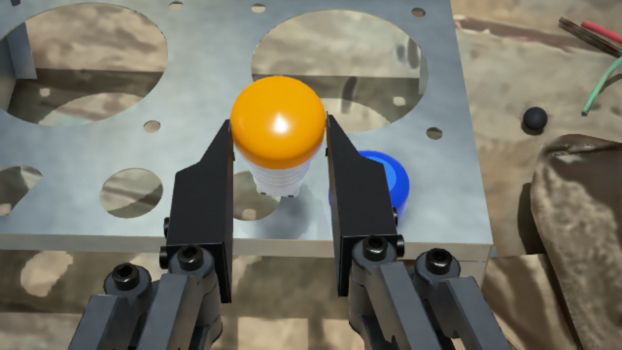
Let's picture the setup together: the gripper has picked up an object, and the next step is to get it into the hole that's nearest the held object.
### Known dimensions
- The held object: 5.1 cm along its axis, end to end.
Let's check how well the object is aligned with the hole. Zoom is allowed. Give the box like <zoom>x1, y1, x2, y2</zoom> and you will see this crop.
<zoom>180, 10, 410, 240</zoom>
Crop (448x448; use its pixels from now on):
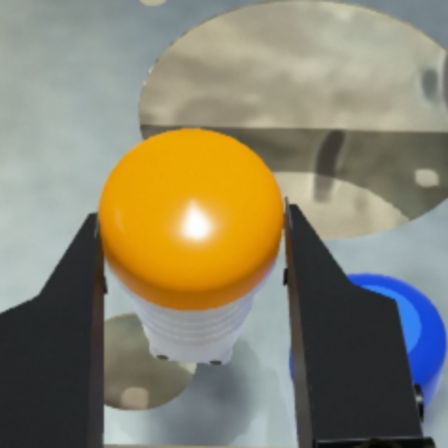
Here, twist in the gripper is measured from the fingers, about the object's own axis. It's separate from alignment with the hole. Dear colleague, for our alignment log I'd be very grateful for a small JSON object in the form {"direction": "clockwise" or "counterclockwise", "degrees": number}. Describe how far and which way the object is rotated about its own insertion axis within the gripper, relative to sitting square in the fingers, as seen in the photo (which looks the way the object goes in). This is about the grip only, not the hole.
{"direction": "clockwise", "degrees": 8.3}
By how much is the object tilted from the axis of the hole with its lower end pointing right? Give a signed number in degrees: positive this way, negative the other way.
0.4
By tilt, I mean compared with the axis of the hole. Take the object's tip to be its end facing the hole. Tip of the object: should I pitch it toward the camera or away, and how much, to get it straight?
Toward, 13.6°
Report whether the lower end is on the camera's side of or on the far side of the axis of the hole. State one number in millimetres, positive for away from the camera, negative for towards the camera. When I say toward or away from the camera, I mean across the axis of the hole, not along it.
2.5
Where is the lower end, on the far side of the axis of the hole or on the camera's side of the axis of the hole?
Far side
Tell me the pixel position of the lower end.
(193, 335)
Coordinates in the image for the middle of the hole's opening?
(136, 360)
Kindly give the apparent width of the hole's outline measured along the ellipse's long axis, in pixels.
121
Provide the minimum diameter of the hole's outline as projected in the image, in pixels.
98
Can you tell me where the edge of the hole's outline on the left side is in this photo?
(74, 363)
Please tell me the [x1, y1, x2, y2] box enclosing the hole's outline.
[75, 312, 196, 410]
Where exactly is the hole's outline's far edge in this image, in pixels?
(134, 312)
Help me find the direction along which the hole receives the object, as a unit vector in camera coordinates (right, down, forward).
[-0.03, 0.61, 0.79]
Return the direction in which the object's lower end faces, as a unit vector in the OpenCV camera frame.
[-0.04, 0.40, 0.91]
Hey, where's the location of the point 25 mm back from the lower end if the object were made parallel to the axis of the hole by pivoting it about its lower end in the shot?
(191, 243)
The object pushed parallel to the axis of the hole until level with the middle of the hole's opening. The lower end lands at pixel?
(193, 346)
